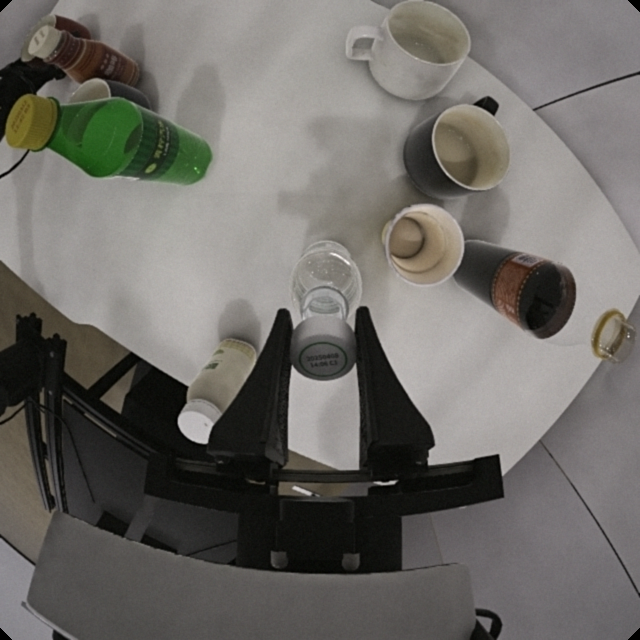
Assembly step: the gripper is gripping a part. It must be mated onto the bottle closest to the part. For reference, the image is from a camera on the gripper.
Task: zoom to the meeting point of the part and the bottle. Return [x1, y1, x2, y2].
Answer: [270, 260, 390, 380]
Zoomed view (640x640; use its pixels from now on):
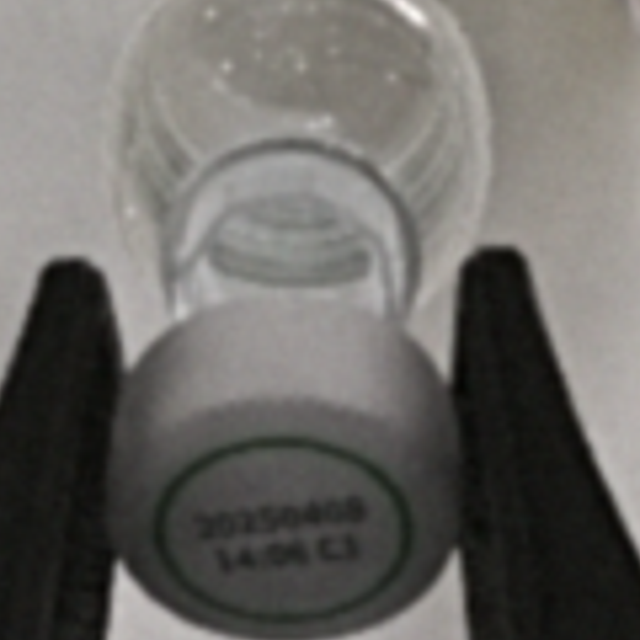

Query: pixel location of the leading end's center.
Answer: (286, 426)

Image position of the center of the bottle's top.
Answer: (288, 300)

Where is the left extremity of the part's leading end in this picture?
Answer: (116, 420)

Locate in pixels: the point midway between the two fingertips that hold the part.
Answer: (286, 307)

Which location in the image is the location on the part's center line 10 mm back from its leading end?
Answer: (284, 501)

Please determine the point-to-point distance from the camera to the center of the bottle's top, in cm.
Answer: 18.1 cm

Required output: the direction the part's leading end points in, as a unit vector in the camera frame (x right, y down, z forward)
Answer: [0.03, -0.60, 0.80]

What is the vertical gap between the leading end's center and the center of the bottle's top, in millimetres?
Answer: 34 mm

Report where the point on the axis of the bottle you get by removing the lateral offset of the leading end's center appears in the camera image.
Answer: (284, 424)

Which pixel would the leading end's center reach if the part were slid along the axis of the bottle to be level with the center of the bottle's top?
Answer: (289, 302)

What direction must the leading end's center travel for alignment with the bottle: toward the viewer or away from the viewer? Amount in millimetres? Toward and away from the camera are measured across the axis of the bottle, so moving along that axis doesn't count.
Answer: 0 mm

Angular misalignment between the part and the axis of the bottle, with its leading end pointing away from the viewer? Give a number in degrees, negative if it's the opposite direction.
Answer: -17.1

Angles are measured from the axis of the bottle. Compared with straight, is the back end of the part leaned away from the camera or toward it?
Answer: Away from the camera
